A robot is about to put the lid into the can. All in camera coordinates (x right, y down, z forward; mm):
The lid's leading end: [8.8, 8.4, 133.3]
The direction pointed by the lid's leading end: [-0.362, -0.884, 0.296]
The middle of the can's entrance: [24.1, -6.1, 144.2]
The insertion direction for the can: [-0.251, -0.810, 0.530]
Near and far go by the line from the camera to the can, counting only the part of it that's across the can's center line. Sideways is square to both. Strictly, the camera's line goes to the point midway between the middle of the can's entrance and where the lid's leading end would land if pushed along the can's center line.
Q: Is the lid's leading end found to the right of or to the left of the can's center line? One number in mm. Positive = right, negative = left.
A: -18.2

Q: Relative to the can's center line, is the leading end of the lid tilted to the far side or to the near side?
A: Near side

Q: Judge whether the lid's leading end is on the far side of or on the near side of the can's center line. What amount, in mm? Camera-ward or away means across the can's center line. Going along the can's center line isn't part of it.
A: Near side, 6.7 mm
